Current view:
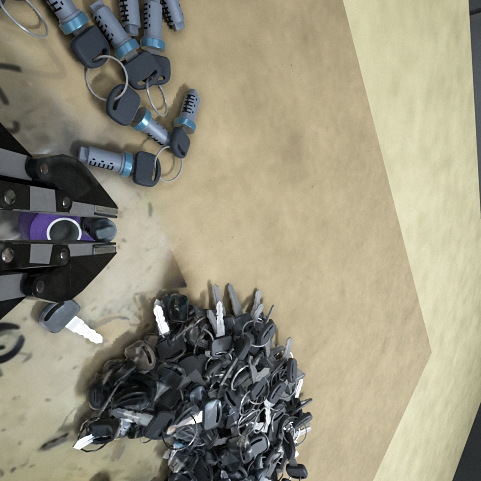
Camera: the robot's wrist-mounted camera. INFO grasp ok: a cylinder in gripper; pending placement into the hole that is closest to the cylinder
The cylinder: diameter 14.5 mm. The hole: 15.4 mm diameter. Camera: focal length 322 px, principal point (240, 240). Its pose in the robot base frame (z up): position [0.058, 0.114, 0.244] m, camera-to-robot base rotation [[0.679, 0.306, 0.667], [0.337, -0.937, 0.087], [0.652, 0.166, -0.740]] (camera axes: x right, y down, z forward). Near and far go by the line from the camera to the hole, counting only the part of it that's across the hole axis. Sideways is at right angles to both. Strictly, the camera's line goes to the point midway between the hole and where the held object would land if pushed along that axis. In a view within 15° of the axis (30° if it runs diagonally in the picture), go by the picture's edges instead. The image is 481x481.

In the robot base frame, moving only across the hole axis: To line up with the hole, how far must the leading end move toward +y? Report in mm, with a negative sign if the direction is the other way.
-11.1
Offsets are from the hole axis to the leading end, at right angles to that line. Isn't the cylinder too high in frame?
Yes
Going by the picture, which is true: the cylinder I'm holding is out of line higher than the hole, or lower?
higher
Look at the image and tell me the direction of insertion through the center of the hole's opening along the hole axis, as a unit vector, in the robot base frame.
[0.00, 0.00, -1.00]
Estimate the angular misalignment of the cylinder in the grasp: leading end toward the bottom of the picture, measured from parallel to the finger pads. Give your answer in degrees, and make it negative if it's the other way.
-9
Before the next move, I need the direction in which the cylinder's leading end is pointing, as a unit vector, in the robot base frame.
[0.09, 0.07, -0.99]
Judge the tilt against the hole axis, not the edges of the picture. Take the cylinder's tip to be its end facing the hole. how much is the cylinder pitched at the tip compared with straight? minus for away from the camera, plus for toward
-5°
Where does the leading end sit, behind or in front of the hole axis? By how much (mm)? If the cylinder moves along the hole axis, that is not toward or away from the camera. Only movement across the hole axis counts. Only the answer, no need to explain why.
behind, 5.9 mm
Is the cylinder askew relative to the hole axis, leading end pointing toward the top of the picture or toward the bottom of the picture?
up
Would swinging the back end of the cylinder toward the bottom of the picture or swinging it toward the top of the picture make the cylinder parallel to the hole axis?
up
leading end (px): (93, 222)
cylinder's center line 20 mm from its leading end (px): (101, 229)
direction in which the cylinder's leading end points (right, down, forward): [-0.57, -0.20, 0.80]
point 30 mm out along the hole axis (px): (79, 242)
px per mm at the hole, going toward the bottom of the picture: 1.8
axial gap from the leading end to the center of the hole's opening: 14.9 mm
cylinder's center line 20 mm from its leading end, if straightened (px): (105, 227)
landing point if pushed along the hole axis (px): (85, 219)
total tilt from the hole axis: 6°
